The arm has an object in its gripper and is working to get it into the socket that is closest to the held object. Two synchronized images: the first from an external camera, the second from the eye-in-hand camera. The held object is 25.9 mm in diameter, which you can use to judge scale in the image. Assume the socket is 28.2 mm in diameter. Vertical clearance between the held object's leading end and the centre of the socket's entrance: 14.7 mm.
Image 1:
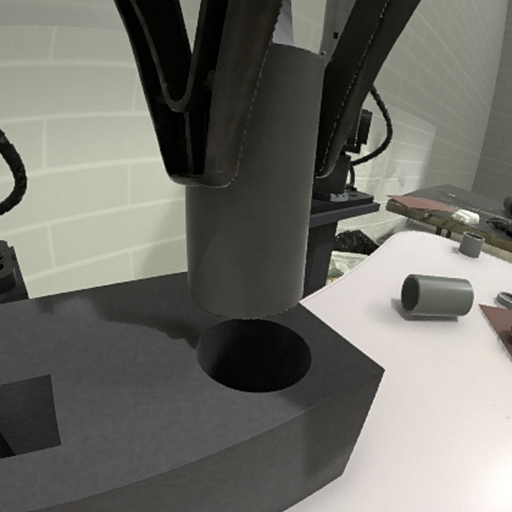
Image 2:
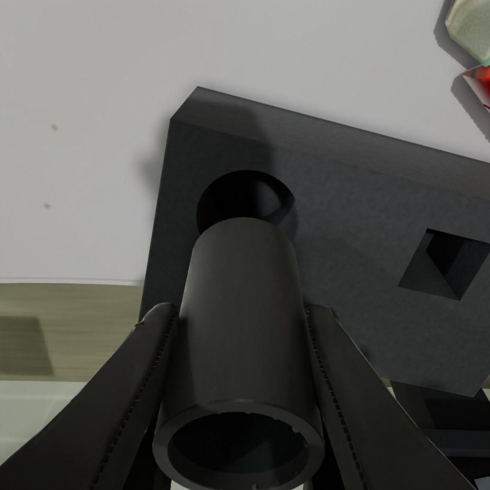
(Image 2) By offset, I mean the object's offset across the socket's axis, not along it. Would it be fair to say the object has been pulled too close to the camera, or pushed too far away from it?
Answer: pushed

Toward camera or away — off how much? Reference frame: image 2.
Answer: 4.7 mm away from the camera.

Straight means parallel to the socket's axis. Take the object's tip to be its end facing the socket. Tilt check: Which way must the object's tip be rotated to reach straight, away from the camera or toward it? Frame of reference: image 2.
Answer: The tip must be rotated 4° away from the camera.

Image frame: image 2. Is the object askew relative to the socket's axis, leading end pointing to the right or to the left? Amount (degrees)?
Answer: left, 1°
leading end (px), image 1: (245, 289)
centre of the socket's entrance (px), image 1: (254, 350)
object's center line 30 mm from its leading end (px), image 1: (250, 155)
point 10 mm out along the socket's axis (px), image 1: (256, 316)
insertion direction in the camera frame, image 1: [-0.17, 0.90, 0.40]
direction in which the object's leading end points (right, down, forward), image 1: [-0.10, 0.92, 0.38]
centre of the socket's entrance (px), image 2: (247, 219)
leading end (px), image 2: (243, 261)
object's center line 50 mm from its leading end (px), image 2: (238, 454)
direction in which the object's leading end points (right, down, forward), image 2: [0.01, -0.55, 0.84]
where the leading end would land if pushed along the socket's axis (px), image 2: (245, 234)
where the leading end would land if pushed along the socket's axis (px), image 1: (242, 340)

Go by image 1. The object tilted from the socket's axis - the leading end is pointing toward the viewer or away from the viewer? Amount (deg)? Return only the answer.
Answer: toward, 2°

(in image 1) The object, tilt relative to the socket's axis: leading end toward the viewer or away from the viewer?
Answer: toward
